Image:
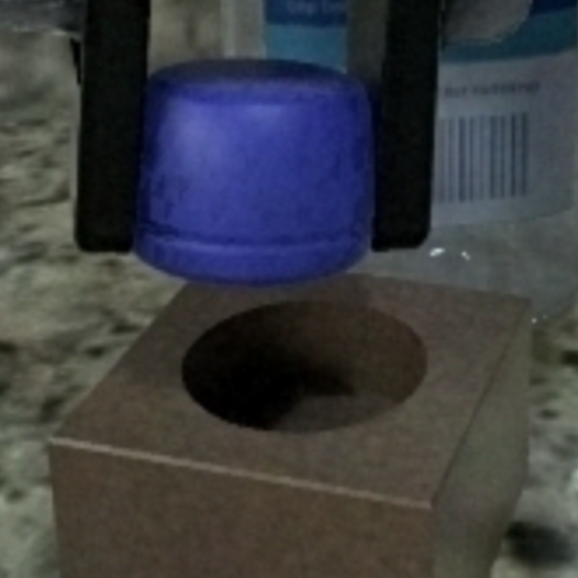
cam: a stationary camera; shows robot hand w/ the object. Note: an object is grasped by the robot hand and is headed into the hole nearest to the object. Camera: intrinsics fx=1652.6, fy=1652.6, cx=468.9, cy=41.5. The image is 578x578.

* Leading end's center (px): x=249, y=253
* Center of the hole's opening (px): x=305, y=361
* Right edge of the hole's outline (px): x=427, y=354
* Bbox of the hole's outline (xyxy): [181, 299, 428, 433]
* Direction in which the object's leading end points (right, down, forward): [-0.07, 0.98, 0.19]
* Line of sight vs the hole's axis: 58 degrees
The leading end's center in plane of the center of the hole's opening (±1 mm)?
No
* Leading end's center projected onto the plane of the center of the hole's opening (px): x=255, y=379
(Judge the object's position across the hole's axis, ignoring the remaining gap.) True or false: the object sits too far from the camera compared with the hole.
False
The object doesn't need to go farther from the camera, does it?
Yes, it does.
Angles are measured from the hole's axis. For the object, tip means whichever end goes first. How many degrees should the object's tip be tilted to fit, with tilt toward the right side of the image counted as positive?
5°
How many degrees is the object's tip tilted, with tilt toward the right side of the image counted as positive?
-5°
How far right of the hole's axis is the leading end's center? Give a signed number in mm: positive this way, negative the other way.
-6.6
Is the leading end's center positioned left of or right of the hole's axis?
Left
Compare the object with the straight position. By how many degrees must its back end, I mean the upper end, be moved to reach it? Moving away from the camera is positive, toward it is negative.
-10°
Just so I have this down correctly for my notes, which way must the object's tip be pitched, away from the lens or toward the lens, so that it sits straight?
Away
